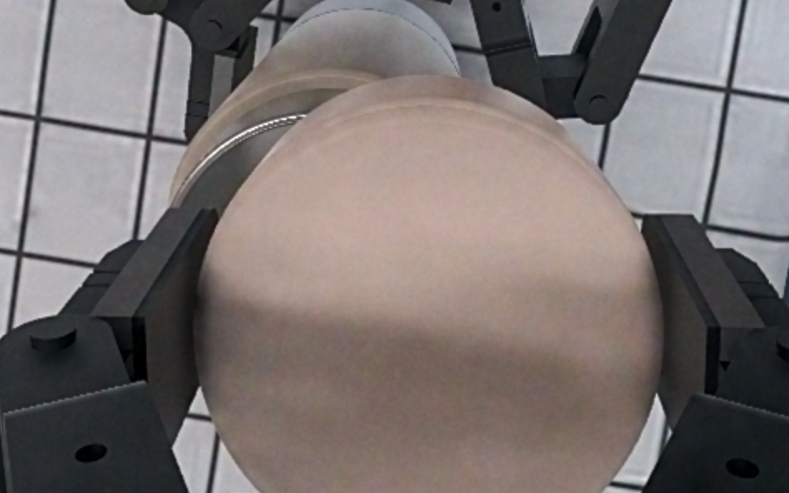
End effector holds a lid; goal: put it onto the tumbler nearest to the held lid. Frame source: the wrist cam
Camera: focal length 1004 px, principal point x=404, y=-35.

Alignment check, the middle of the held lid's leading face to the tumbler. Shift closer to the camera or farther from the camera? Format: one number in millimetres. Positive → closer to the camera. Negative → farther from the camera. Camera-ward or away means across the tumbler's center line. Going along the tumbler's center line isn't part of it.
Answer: -6.7
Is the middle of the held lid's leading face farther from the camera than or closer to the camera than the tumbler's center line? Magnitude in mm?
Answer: closer, 6.7 mm
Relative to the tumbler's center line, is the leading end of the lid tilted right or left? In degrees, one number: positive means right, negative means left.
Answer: 2
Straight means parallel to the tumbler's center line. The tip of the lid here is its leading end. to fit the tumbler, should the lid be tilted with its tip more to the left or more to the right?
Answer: left
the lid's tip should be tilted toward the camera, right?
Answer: yes
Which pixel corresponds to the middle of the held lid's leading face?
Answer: x=428, y=274
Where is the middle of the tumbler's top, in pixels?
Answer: x=320, y=273
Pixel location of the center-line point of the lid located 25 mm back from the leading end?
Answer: x=426, y=336
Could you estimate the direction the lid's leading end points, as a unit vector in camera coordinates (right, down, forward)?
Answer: [0.03, -0.02, 1.00]
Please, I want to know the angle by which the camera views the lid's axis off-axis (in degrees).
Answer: 19°
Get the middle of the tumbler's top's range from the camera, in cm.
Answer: 18.0 cm
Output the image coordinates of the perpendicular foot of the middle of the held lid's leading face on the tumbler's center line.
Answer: x=313, y=303
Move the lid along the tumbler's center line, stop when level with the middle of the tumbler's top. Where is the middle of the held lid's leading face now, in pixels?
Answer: x=427, y=246
